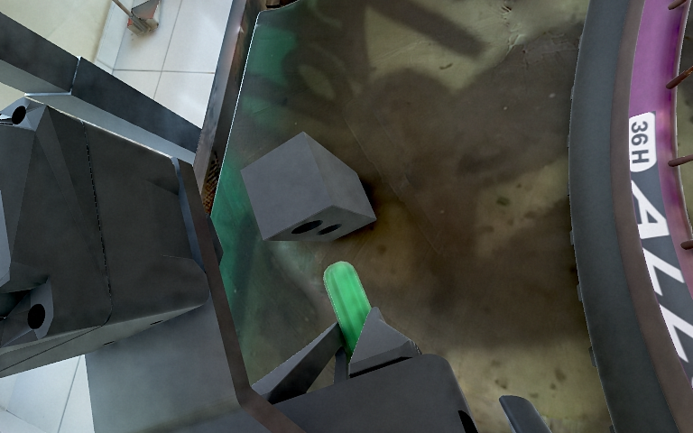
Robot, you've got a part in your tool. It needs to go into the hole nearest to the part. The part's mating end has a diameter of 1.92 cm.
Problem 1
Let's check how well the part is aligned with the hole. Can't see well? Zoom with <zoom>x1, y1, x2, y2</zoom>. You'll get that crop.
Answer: <zoom>240, 180, 440, 380</zoom>
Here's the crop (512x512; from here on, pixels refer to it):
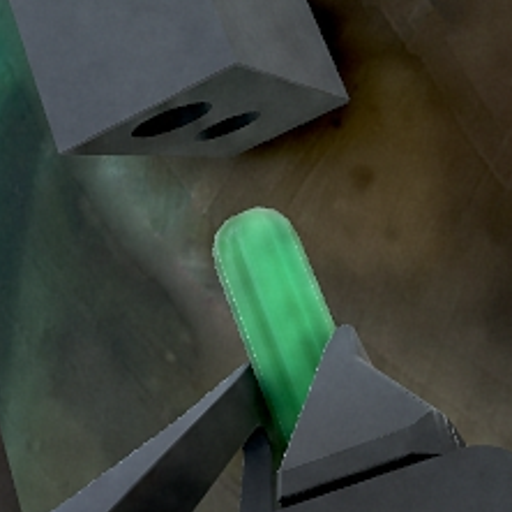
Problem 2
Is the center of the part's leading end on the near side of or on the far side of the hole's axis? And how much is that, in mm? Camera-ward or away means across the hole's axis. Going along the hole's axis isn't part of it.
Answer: Can't tell exactly from this view: somewhere between 10 mm to the near side and 1 mm to the far side. A closer look or another angle would help.
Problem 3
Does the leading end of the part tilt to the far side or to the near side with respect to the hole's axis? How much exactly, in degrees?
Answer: 2° to the far side
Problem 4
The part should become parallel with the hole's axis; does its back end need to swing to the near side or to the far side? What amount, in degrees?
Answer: 2° to the far side
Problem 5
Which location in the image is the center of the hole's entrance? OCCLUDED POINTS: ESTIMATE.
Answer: (172, 120)
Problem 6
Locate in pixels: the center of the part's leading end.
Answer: (241, 212)
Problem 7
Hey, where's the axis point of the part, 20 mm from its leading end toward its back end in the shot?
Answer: (275, 298)
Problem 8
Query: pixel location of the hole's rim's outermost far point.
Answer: (176, 129)
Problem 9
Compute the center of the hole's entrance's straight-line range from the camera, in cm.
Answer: 16.8 cm
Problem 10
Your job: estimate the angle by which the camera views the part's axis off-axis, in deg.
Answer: 84
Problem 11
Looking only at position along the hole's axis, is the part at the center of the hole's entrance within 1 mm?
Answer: No
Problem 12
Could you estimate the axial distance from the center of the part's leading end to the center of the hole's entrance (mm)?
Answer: 27
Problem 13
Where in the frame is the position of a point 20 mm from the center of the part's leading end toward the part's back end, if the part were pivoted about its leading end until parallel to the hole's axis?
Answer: (274, 298)
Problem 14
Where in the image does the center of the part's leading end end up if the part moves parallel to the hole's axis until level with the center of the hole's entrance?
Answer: (200, 103)
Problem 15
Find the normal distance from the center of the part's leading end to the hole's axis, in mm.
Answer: 10
